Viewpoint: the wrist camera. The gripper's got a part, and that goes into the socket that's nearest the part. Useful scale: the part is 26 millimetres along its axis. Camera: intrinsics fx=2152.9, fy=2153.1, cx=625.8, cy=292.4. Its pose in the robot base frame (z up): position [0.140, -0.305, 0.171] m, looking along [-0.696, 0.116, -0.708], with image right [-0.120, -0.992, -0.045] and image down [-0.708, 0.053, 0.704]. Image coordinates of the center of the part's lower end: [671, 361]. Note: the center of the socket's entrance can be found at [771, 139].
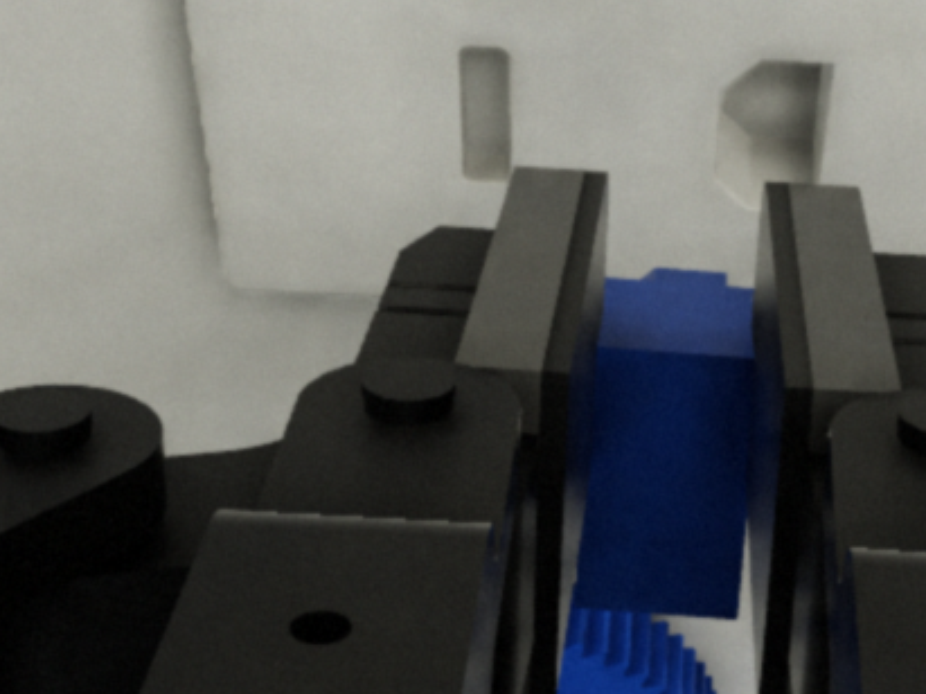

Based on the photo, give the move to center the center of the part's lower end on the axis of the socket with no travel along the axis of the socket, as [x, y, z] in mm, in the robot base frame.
[-1.6, -8.4, 0.0]
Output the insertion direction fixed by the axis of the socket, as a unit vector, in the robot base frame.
[0.00, 0.00, -1.00]
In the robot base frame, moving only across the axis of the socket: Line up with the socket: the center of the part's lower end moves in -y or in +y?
-y
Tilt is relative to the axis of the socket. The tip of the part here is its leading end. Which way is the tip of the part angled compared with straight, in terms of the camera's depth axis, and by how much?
Away from the camera, 26°
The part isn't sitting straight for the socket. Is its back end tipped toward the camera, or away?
Toward
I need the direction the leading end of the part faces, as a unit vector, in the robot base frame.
[-0.43, 0.06, -0.90]
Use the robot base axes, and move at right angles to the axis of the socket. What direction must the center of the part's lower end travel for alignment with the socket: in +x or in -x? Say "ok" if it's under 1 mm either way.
-x
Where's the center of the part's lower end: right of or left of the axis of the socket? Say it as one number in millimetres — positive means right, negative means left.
-8.5
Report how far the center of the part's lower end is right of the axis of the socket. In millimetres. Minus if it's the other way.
-8.5
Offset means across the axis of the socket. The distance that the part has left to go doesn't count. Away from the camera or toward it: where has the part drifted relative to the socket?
Toward it
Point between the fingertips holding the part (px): [675, 338]
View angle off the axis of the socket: 41°
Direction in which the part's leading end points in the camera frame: [0.04, -0.32, 0.95]
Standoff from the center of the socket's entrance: 29.9 mm
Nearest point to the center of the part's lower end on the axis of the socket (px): [771, 369]
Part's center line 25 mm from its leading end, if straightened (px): [661, 599]
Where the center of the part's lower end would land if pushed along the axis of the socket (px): [680, 132]
